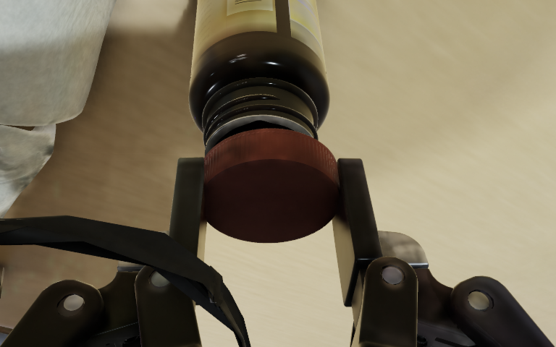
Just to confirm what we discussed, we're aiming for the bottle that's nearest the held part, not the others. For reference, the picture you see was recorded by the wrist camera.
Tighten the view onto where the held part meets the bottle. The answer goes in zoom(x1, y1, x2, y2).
zoom(150, 50, 360, 260)
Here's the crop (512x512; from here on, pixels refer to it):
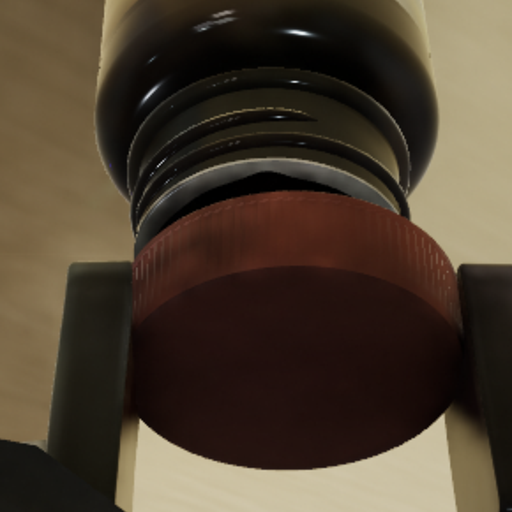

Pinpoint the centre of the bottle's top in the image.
x=271, y=260

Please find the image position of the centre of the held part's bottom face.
x=290, y=307

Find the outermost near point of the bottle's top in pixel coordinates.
x=267, y=160

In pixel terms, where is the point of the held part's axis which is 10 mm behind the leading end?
x=292, y=373

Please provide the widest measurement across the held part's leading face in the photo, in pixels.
337 px

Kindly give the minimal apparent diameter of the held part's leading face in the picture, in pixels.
215 px

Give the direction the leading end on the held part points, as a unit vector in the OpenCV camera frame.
[-0.03, -0.77, 0.64]

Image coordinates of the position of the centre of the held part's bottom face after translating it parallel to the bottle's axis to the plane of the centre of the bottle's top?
x=288, y=251

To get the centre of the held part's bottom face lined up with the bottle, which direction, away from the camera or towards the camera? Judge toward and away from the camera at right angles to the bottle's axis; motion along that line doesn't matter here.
Away
